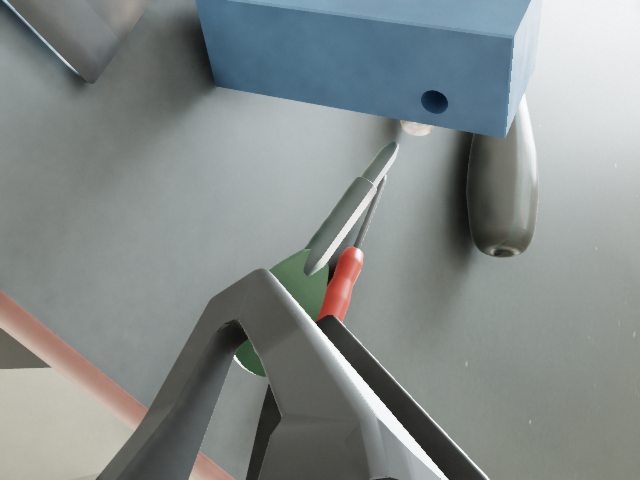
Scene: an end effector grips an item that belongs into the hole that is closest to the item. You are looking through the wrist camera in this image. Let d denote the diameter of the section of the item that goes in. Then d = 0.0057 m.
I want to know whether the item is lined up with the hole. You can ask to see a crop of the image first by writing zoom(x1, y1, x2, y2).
zoom(310, 60, 520, 270)
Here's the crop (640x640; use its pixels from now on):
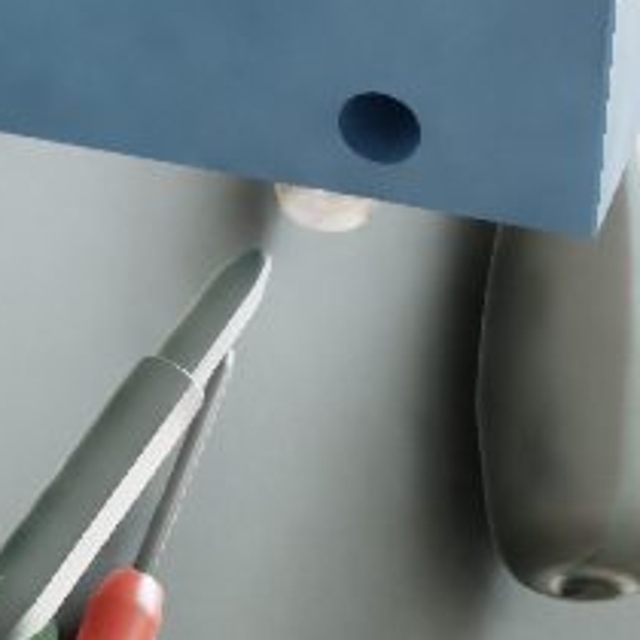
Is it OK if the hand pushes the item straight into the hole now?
Not yet. Swing the item's back end 6.4° right and 18.6° closer to the camera, pivoting on its leading end. Move the item 3.2 mm right and 6.4 mm closer to the camera. Then push it straight in.
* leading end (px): (261, 254)
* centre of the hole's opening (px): (379, 128)
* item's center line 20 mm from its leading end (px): (114, 456)
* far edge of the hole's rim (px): (362, 158)
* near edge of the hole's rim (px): (396, 98)
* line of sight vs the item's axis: 62.7°
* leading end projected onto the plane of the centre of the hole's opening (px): (311, 165)
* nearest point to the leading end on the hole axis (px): (330, 218)
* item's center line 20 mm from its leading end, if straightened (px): (163, 430)
